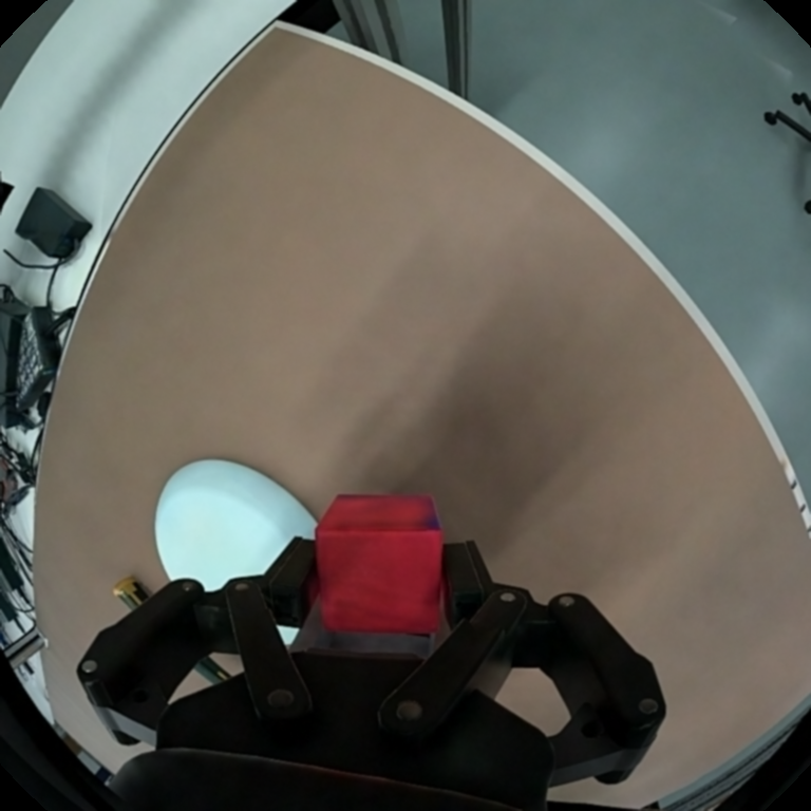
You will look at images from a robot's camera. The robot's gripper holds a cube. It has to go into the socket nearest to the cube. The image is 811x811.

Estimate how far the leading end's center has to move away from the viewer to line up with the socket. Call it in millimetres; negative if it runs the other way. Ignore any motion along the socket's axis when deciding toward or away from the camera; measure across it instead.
-7
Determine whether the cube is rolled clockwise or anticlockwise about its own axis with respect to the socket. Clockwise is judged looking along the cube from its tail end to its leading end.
anticlockwise
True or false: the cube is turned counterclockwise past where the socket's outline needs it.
True
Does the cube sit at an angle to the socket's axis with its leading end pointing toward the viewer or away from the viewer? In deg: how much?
toward, 9 deg
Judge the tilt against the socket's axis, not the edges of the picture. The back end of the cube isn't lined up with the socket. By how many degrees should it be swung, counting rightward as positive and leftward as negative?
+7°
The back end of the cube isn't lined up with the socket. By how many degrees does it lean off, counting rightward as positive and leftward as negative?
-7°
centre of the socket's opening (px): (379, 629)
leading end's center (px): (383, 604)
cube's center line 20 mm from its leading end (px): (382, 568)
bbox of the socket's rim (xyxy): [308, 585, 437, 680]
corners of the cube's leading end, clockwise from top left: (340, 578), (431, 580), (438, 634), (322, 632)
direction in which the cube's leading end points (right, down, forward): [0.00, 1.00, 0.03]
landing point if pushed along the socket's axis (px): (381, 619)
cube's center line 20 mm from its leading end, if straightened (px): (387, 572)
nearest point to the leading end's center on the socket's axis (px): (381, 614)
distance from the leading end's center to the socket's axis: 7 mm
